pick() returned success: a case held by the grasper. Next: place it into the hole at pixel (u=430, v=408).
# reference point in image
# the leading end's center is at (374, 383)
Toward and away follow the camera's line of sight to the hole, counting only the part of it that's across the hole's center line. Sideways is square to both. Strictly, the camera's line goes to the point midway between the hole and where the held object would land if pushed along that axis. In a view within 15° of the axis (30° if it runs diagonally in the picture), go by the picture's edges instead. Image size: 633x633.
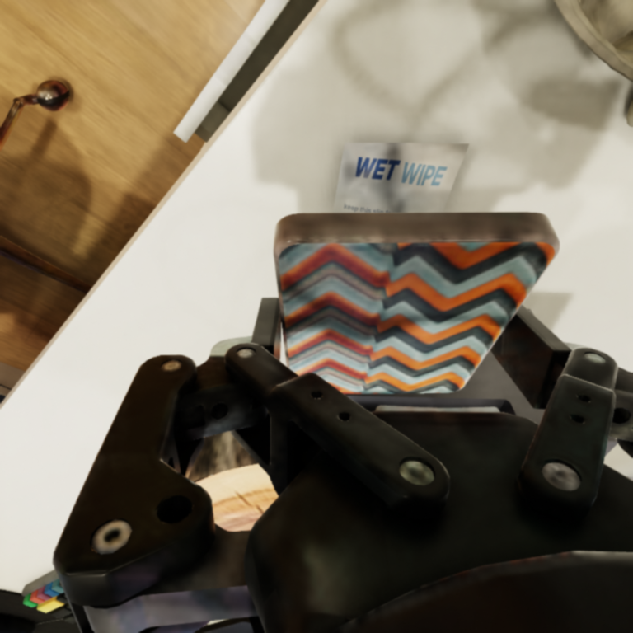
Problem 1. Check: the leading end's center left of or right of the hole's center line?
left
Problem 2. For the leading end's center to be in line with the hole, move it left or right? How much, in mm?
right, 29 mm
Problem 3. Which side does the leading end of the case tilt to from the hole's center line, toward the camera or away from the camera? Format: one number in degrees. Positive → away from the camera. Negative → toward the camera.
+16
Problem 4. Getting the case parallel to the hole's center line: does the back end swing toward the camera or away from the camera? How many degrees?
away, 16 deg
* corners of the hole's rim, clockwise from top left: (344, 395), (508, 399), (519, 421), (346, 418)
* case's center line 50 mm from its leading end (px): (389, 327)
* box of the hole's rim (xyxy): [344, 395, 519, 421]
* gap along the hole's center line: 5 mm
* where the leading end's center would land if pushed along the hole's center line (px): (372, 390)
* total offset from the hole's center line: 29 mm
